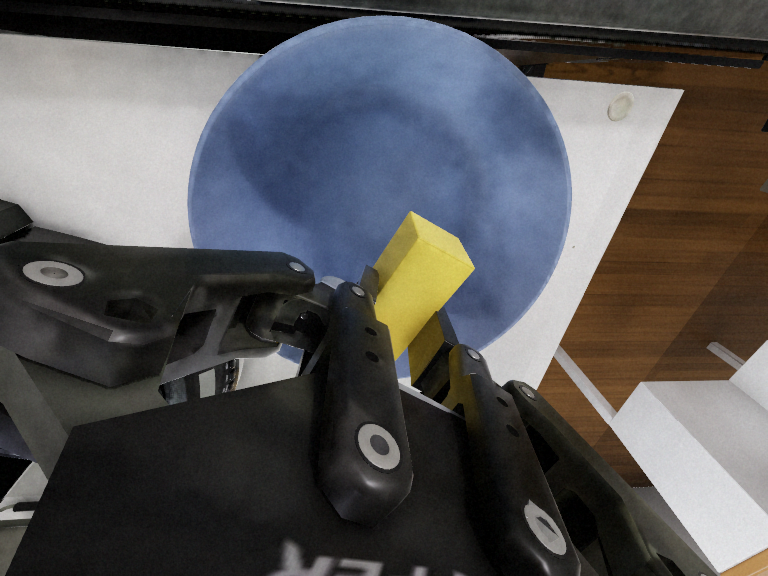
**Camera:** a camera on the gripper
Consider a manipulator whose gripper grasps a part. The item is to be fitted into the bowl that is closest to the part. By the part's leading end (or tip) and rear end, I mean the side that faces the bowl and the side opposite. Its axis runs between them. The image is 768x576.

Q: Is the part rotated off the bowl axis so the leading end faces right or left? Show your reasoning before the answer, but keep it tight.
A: Leading end at (386, 291)
20 mm back along its center line: (389, 318)
If it were straight, that would be at (390, 317)
The difference has a component of 1.2 px left
At about 2.3 px/mm, that's 1.2 / 2.3 = 0.5 mm
Its rear end leans asin(0.5 / 20) = 1° that way, so its leading end points right
Answer: right
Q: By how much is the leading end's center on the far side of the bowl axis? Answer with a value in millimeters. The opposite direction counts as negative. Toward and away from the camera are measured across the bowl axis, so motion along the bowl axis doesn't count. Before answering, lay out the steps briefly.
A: Leading end at (386, 291), bowl at (385, 254)
Gap along the axis ≈ 3.6 mm
Pushed straight in, it lands at (386, 287)
Its miss has a component of 33.1 px away from the camera
Scale that way ≈ 1.79 px/mm
Offset = 33.1 / 1.79 = 18.5 mm
Answer: 18.5
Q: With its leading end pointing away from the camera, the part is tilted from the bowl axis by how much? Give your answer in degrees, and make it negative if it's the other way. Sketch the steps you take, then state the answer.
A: Leading end at (386, 291)
20 mm back along its center line: (389, 318)
If it were straight, that would be at (390, 317)
The difference has a component of 0.8 px away from the camera
At about 1.8 px/mm, that's 0.8 / 1.8 = 0.4 mm
Its rear end leans asin(0.4 / 20) = 1° that way, so its leading end points toward the camera
Answer: -1
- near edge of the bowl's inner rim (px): (350, 26)
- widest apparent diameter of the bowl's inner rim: 373 px
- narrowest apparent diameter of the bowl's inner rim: 348 px
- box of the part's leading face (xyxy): [326, 209, 458, 352]
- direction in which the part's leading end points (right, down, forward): [-0.05, -0.57, 0.82]
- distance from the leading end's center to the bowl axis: 18.6 mm
